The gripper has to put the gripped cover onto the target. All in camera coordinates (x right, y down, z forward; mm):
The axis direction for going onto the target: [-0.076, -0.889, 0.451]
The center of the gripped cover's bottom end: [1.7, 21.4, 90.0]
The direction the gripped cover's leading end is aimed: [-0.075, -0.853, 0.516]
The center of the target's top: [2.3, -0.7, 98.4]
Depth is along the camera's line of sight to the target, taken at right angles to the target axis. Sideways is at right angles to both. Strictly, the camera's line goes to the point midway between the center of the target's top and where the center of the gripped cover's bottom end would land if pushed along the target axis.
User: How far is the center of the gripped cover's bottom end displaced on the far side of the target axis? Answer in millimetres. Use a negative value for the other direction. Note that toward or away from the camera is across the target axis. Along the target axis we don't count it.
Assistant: 2.5
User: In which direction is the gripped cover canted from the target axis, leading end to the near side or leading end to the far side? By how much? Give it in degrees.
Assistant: Far side, 4°
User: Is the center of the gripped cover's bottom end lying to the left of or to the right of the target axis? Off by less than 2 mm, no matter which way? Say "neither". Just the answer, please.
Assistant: Left
